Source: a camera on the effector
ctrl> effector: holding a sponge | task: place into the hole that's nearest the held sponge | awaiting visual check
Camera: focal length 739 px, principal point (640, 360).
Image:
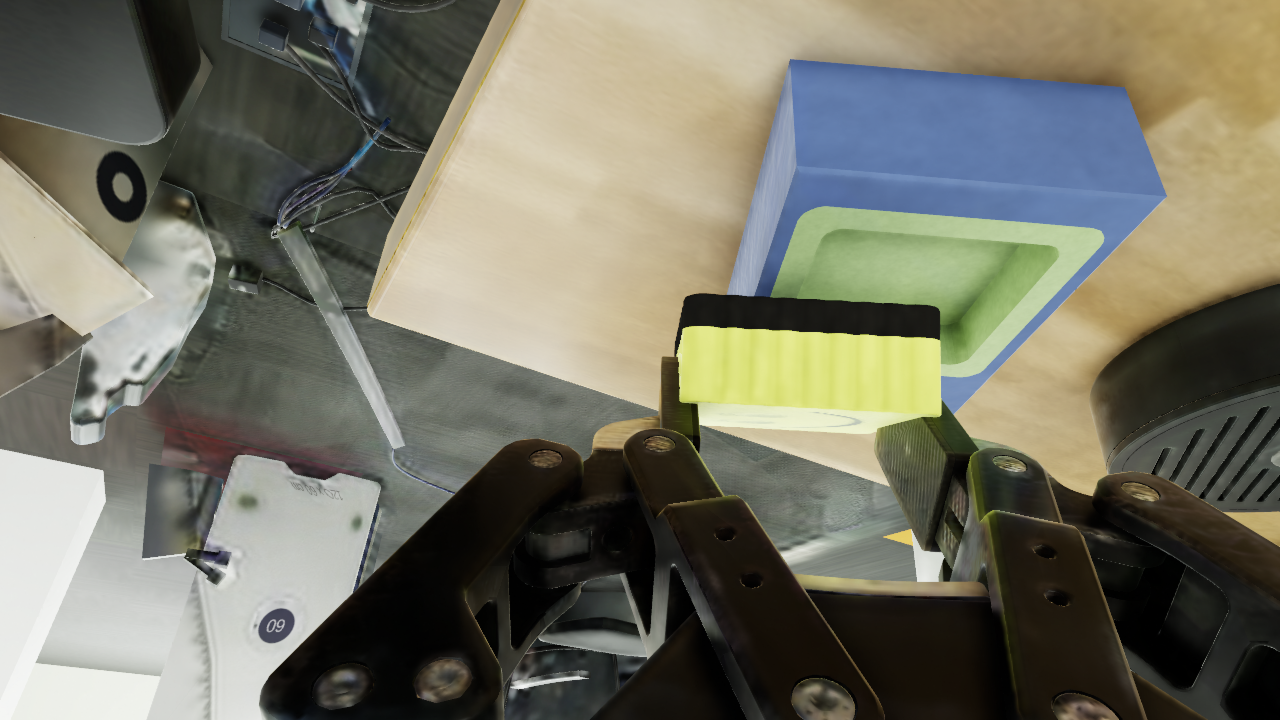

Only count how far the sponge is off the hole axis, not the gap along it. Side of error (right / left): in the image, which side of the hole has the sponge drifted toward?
Left
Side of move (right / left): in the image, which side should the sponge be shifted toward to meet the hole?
Right
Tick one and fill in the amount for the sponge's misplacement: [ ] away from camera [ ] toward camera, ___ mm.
Toward camera, 14.0 mm
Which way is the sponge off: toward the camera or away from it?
Toward the camera, 14.0 mm.
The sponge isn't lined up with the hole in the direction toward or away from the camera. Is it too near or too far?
Too near
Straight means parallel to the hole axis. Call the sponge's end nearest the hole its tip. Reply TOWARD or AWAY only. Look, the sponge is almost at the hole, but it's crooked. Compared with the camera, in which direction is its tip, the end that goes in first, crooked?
TOWARD
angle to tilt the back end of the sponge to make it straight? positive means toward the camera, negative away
+19°
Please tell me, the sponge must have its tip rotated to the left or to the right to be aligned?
To the left.
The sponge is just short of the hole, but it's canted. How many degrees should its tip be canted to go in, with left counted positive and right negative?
+5°
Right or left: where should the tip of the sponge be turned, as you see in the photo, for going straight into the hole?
left
